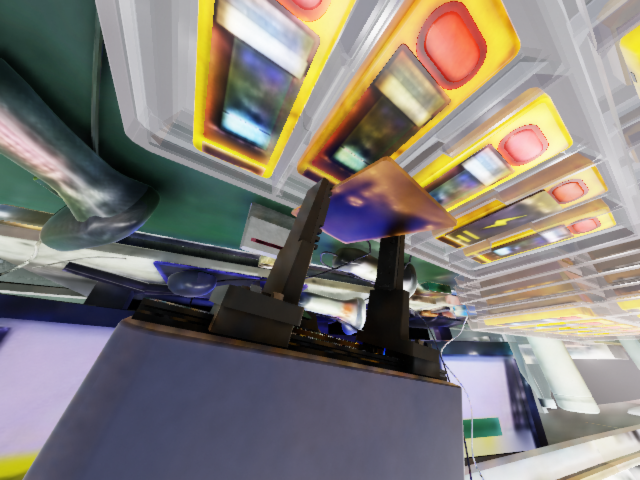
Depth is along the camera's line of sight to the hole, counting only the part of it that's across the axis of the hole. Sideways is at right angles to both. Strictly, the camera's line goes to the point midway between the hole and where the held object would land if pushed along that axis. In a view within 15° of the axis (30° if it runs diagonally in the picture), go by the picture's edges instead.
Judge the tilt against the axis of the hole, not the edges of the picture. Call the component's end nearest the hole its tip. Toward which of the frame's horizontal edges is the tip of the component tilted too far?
Toward the top edge
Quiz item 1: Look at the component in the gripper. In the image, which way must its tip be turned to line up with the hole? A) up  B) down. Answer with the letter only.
B
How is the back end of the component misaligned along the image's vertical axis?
Tilted down
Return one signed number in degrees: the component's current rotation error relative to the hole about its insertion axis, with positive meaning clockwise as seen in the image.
7.1
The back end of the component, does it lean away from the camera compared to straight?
No
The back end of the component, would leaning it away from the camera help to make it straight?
Yes
